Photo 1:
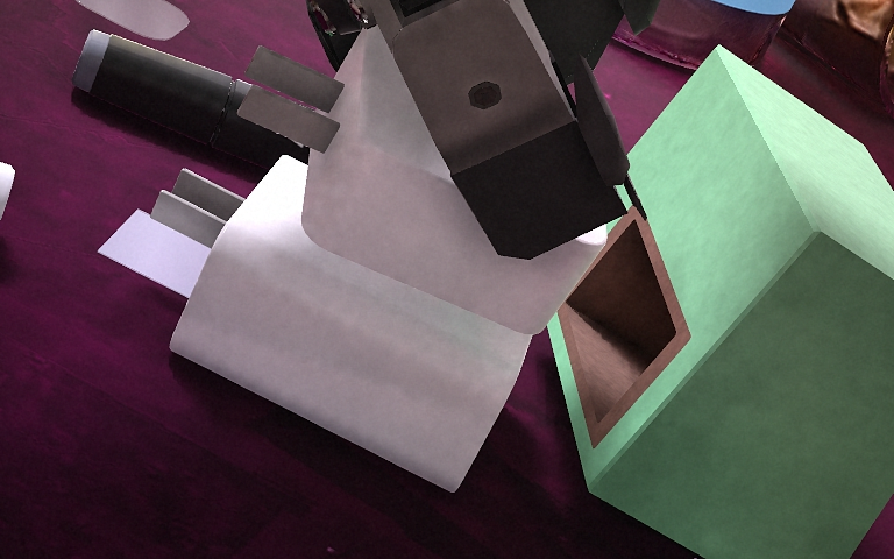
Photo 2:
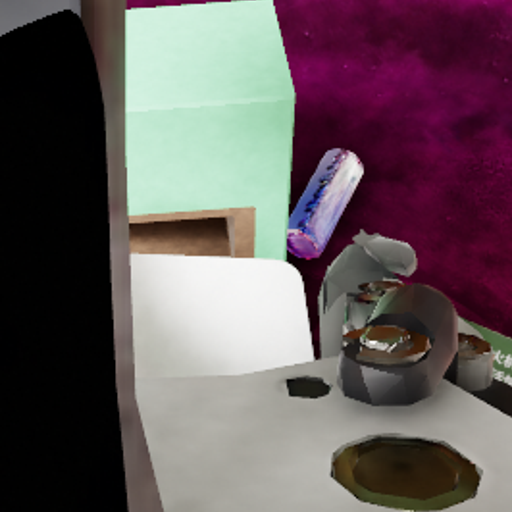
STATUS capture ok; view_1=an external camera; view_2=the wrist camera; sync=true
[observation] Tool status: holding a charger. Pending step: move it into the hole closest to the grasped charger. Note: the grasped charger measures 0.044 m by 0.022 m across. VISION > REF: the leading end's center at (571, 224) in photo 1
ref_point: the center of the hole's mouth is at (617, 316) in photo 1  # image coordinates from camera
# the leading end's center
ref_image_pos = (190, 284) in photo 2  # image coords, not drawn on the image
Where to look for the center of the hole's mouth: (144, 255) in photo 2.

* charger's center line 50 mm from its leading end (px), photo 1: (318, 111)
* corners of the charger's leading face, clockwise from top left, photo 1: (597, 117), (610, 248), (544, 338), (538, 204)
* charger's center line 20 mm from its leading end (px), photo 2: (194, 364)
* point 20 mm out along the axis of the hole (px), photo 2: (146, 316)
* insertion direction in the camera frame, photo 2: [-0.04, -0.73, 0.68]
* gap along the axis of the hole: 23.9 mm
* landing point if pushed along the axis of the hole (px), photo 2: (184, 210)
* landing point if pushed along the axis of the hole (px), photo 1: (674, 289)

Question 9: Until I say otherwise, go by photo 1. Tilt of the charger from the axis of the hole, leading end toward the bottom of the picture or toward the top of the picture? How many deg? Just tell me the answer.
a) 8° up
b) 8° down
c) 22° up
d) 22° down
a

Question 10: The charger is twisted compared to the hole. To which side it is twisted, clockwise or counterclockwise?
Clockwise

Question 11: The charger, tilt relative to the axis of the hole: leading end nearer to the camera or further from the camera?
nearer

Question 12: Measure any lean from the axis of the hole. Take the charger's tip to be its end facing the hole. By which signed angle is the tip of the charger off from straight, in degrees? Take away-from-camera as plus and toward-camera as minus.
-4°

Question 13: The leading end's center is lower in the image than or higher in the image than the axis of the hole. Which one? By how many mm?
higher, 9.9 mm

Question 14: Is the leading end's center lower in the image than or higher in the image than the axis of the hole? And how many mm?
higher, 9.9 mm

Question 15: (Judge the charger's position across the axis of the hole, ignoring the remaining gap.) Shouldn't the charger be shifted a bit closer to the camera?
No

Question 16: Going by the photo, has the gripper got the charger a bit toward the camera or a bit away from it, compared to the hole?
A bit toward the camera, 14.6 mm.

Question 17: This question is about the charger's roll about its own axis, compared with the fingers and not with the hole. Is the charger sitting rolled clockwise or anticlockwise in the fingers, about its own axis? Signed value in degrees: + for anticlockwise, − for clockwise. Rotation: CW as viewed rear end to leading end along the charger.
-11
